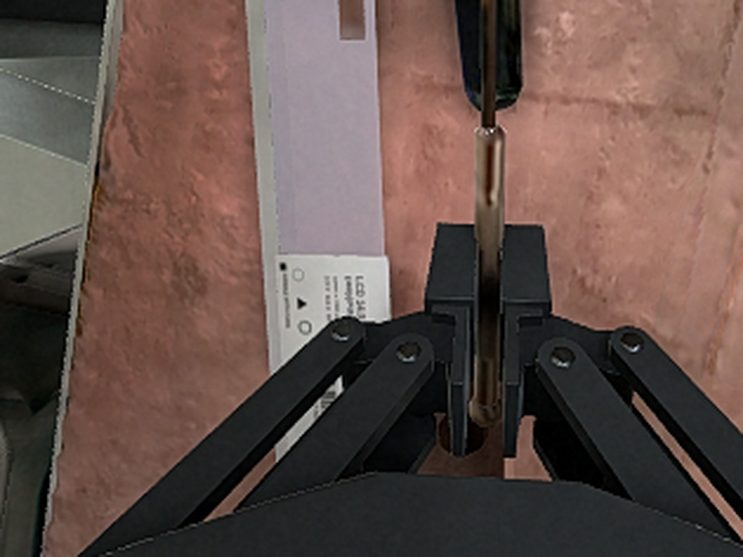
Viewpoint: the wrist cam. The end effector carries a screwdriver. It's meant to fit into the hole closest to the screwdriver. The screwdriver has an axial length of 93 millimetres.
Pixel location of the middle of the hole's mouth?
(462, 430)

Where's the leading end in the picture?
(487, 412)

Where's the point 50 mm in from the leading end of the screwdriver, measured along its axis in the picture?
(489, 222)

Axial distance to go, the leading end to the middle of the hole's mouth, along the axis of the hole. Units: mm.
6 mm

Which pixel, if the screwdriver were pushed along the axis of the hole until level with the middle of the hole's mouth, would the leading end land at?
(489, 431)

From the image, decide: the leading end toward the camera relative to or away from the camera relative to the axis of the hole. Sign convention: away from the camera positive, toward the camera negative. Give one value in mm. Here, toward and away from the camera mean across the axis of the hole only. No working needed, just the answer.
-1

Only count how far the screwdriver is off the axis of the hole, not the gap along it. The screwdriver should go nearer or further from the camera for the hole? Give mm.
Further, 1 mm.

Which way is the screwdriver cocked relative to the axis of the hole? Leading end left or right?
Left

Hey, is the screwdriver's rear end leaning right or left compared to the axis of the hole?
Right

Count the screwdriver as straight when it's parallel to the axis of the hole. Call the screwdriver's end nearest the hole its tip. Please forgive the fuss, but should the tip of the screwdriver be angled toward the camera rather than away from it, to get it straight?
Yes

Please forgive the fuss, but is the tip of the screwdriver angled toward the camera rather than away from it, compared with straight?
No

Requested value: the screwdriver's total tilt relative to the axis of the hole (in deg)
5 degrees
